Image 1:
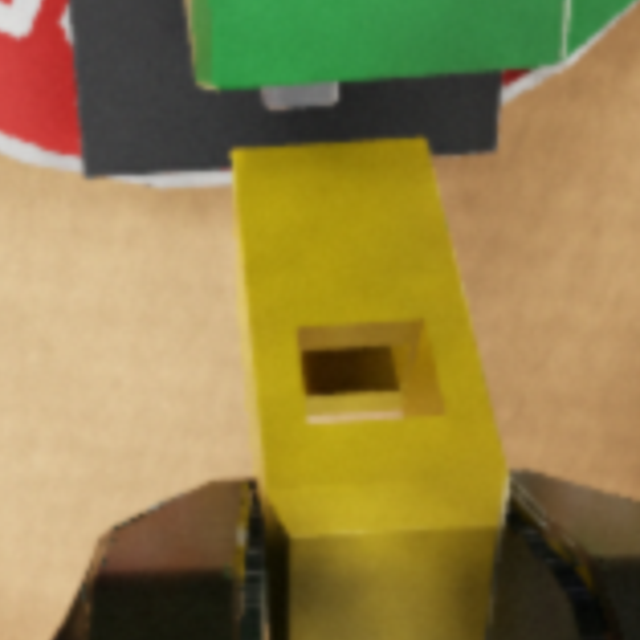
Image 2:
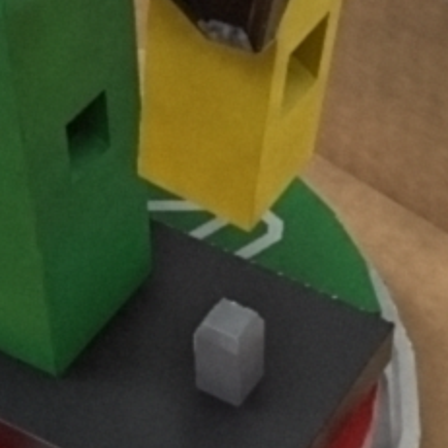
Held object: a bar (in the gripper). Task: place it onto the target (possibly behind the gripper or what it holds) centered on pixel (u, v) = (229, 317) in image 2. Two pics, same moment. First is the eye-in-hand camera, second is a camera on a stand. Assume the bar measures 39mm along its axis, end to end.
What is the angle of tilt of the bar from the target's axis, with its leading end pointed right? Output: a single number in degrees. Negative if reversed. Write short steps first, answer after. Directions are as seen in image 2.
Leading end at (226, 166)
10 mm back along its center line: (234, 99)
If it were straight, that would be at (225, 93)
The difference has a component of 9.0 px right
At about 9.7 px/mm, that's 9.0 / 9.7 = 0.9 mm
Its rear end leans asin(0.9 / 10) = 5° that way, so its leading end points left
Answer: -5
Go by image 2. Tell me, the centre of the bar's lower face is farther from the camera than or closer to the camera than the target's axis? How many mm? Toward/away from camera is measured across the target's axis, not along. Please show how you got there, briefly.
Image 2: leading end at (226, 166), target at (229, 317)
Image 1: leading end at (327, 223), target at (303, 80)
Let g be the gap along the axis, d the offset away from image 2's camera, and s the offset to the right in image 2
s ≈ -0.2 mm
In image 2 it looks 16.4 mm out along the axis: 0.67 g + 0.74 d = 16.4
In image 1 it looks -0.8 mm across the axis (right is positive): 0.95 d + 0.32 s = -0.8
Solving: g = 25.3 mm, d = -0.8 mm
Answer: 0.8 mm closer
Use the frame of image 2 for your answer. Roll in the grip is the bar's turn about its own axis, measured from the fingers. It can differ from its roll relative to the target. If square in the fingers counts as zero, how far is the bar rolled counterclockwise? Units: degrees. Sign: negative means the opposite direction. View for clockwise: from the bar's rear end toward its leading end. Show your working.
Across its leading end, its midline runs from (171, 138) to (282, 194)
Square in the fingers, that would run from (171, 138) to (282, 194)
So it's rolled about 0°
Answer: 0
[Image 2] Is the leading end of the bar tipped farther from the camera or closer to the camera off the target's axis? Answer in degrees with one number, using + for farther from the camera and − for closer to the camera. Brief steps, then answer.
If it were straight, the bar would be seen about 48° from end-on
It's seen about 44° from end-on
Its rear end leans 48 - 44 = 4° closer to the camera, so its leading end points farther from the camera
Answer: 4
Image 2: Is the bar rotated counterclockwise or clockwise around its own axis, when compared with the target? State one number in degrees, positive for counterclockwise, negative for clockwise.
1
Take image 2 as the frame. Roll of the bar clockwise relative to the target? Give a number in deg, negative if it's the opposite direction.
-1
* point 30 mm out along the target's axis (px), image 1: (345, 249)
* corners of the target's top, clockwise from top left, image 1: (269, 49), (337, 45), (336, 109), (270, 113)
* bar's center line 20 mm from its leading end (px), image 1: (356, 396)
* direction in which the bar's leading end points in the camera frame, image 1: [-0.03, -0.72, 0.70]
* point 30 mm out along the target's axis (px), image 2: (227, 128)
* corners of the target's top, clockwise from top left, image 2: (221, 293), (261, 311), (237, 341), (196, 323)
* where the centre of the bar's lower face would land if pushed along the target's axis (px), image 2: (227, 322)
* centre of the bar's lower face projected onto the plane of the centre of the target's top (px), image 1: (294, 83)
